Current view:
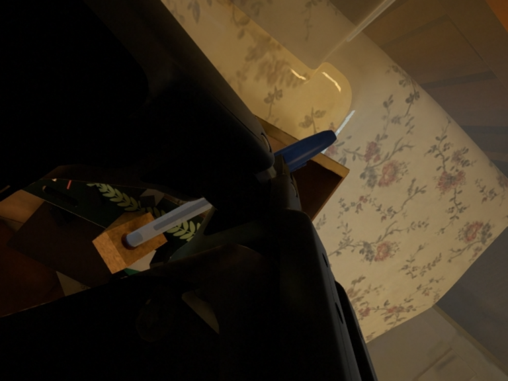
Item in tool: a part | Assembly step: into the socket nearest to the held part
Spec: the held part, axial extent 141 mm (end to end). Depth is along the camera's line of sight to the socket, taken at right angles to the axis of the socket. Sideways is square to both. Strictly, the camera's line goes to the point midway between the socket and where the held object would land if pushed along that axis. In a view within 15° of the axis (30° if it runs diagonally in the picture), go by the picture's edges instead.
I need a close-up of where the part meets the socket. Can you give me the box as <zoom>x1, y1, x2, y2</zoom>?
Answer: <zoom>70, 190, 170, 290</zoom>
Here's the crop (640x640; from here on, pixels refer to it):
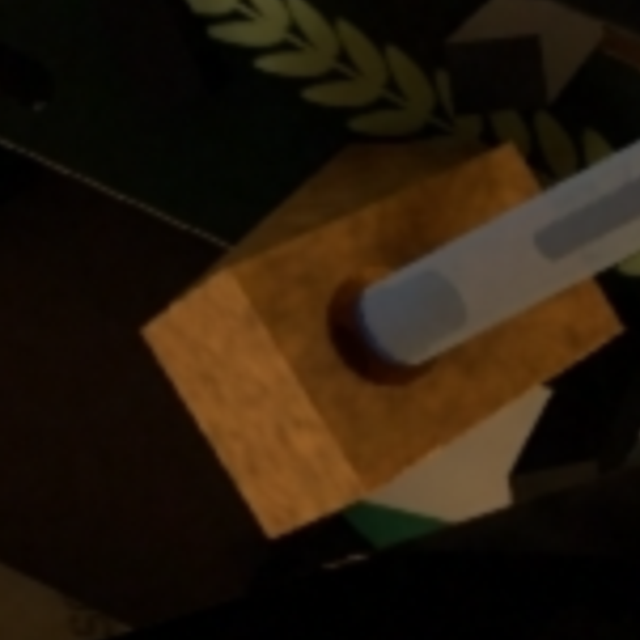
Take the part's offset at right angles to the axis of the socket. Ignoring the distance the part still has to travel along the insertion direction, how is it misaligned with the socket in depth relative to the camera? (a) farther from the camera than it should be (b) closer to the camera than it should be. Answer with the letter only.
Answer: b
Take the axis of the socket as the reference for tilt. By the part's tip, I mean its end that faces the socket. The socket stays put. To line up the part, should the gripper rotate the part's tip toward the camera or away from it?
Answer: Rotate the tip 14.8° away from the camera.
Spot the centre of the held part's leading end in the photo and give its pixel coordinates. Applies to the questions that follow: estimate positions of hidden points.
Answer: (381, 330)
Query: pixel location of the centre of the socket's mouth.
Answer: (387, 326)
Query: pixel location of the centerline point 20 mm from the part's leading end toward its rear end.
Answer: (519, 258)
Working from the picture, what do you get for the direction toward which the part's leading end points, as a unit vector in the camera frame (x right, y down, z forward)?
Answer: [-0.86, 0.43, 0.27]
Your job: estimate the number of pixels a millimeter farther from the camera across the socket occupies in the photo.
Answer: 10.1
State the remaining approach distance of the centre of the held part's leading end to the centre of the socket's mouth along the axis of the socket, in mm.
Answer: 3 mm
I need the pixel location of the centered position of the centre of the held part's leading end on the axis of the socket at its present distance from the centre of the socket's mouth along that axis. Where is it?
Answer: (400, 318)
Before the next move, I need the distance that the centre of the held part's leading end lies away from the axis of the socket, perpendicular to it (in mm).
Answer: 2
